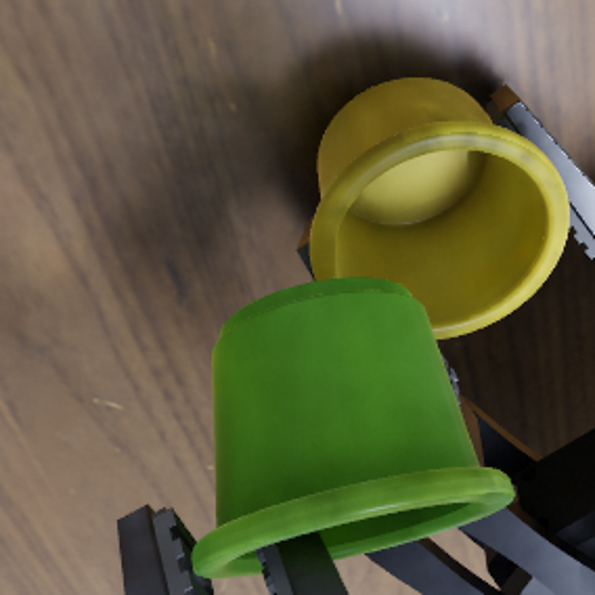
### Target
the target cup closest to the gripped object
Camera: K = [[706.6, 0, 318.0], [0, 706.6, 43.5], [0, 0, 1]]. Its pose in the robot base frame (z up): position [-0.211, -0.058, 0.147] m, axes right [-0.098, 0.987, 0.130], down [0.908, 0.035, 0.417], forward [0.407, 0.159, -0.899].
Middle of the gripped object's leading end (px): (317, 319)
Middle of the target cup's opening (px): (443, 244)
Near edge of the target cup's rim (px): (422, 156)
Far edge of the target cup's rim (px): (461, 320)
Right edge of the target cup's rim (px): (549, 212)
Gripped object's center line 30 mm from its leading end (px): (351, 507)
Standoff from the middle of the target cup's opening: 13.1 mm
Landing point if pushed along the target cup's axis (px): (308, 269)

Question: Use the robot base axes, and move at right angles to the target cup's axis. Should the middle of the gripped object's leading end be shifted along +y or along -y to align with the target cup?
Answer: +y

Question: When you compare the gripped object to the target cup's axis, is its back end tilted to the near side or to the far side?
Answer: Far side

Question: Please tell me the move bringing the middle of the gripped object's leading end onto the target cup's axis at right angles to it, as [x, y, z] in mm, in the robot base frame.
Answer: [-6.1, 27.4, 0.0]

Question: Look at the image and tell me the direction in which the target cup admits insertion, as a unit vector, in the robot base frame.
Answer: [0.00, 0.00, -1.00]
